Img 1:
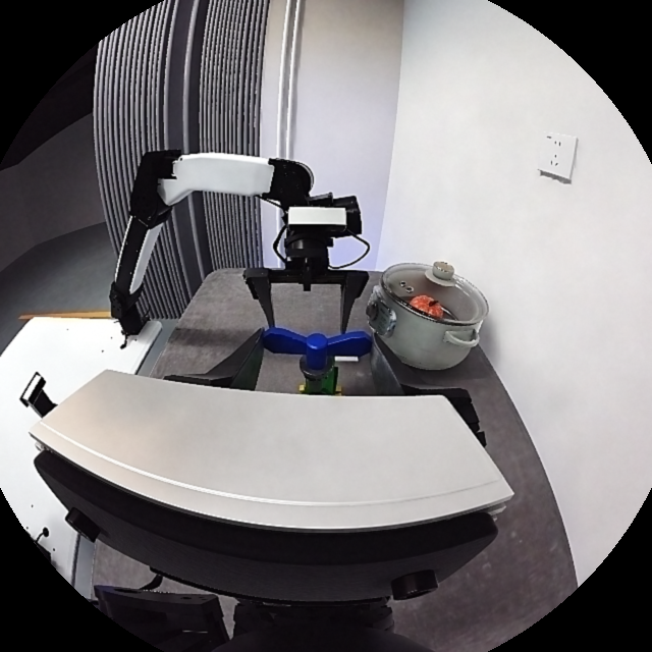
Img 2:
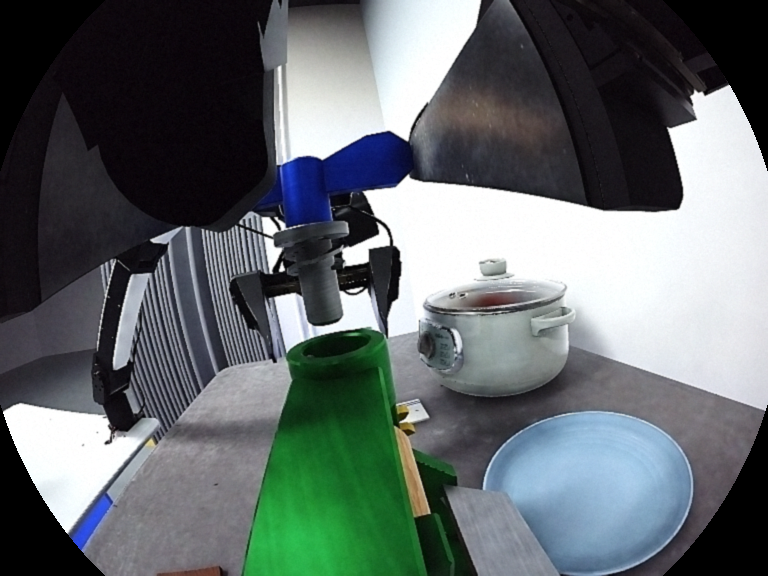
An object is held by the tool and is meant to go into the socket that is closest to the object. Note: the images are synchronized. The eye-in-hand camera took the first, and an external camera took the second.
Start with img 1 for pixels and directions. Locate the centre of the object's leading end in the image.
(315, 387)

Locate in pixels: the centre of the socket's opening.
(317, 401)

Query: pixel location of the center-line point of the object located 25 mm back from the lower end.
(316, 367)

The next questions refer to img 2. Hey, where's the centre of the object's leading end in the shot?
(326, 322)

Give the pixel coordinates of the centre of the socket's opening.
(335, 344)

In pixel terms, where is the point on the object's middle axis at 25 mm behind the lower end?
(312, 245)

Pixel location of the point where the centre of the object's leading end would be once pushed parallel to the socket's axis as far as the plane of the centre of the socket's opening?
(329, 336)

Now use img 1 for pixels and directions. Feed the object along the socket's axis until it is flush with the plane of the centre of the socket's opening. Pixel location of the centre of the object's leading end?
(314, 390)

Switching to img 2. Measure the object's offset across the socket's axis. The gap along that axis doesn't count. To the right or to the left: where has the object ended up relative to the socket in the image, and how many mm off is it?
To the left, 1 mm

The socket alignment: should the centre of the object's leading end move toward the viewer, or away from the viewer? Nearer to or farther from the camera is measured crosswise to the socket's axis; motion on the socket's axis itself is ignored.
Toward

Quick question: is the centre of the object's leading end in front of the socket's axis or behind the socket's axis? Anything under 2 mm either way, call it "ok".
Behind

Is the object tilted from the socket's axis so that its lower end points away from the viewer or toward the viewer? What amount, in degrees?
1° away

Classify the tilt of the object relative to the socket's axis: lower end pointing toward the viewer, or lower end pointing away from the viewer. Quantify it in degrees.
1° away

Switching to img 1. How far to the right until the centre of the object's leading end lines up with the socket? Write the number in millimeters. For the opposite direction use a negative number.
2

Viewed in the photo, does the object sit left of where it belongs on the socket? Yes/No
Yes
